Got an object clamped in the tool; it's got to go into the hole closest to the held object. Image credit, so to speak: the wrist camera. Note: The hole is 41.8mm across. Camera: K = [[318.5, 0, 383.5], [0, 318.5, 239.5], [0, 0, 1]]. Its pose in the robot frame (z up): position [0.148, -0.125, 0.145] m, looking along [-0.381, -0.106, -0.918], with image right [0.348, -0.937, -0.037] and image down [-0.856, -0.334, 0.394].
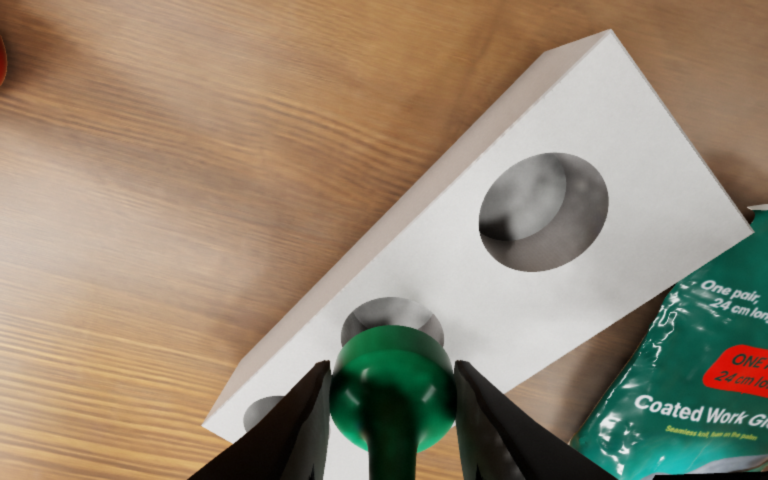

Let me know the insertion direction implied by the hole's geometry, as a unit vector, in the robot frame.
[0.00, 0.00, -1.00]

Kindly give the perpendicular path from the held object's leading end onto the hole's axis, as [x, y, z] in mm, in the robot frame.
[-1.8, -0.1, 0.0]

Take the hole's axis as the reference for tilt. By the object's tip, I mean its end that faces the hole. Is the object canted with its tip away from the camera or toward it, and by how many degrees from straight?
Tip away from the camera, 5°

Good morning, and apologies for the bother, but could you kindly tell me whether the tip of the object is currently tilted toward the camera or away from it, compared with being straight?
Away

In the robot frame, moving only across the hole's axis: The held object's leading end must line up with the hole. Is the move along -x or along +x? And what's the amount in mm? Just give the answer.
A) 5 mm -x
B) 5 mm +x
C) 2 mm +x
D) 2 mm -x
D

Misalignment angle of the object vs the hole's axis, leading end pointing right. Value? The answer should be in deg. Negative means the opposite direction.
0

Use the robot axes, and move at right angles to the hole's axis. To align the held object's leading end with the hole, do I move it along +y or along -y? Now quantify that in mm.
0 mm
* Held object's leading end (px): [393, 376]
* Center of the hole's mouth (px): [392, 340]
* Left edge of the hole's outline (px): [340, 339]
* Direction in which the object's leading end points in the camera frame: [0.03, -0.31, 0.95]
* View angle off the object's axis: 41°
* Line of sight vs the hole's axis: 41°
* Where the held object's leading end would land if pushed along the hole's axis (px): [393, 337]
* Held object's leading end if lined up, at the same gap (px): [391, 379]
